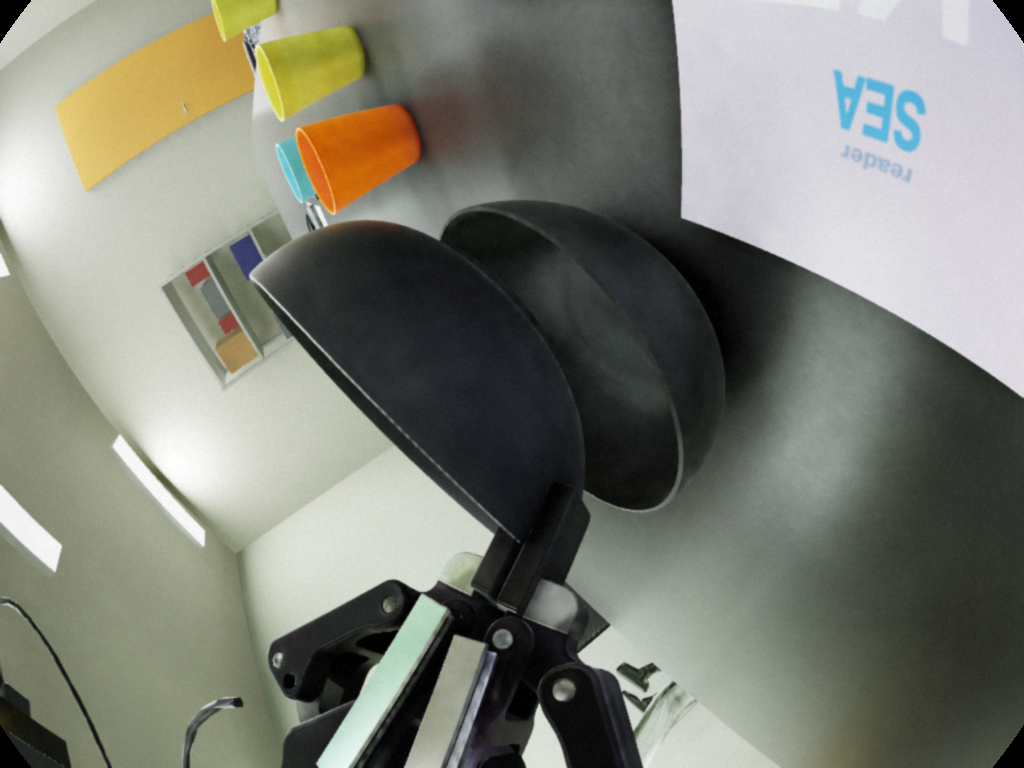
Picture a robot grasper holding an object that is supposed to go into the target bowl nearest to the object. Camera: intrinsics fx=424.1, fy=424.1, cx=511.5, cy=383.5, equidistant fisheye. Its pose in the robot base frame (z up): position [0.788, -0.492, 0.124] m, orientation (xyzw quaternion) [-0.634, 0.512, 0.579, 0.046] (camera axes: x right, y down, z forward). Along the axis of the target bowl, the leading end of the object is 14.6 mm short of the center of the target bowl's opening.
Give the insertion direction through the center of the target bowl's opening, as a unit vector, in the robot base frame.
[0.00, 0.00, -1.00]

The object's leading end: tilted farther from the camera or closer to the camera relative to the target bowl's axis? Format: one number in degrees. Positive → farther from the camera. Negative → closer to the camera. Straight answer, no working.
1

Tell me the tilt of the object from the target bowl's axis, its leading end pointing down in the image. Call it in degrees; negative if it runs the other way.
-12

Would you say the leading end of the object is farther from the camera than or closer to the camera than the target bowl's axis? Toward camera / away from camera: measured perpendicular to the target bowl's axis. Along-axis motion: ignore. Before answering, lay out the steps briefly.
Leading end at (477, 322), target bowl at (540, 374)
Gap along the axis ≈ 14.6 mm
Pushed straight in, it lands at (503, 307)
Its miss has a component of 5.5 px closer to the camera
Scale that way ≈ 0.84 px/mm
Offset = 5.5 / 0.84 = 6.5 mm
Answer: Closer

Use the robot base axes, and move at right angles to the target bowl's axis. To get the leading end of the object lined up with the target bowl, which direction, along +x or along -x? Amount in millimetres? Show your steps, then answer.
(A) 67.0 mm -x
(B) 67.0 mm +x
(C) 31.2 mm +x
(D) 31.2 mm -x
Move down in the image ≈ 36.3 mm, along [-0.74, -0.67, 0.00]
Move farther from the camera ≈ 6.5 mm, along [-0.67, 0.74, 0.00]
x: 36.3 × -0.74 + 6.5 × -0.67 = -31.2 mm
Answer: D

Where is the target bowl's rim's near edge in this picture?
(640, 336)

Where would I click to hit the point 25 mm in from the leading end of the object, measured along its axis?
(439, 359)

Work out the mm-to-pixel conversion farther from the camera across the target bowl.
0.8

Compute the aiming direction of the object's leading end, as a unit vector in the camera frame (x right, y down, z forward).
[0.64, -0.70, 0.32]

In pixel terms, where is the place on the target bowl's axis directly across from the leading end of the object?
(516, 391)
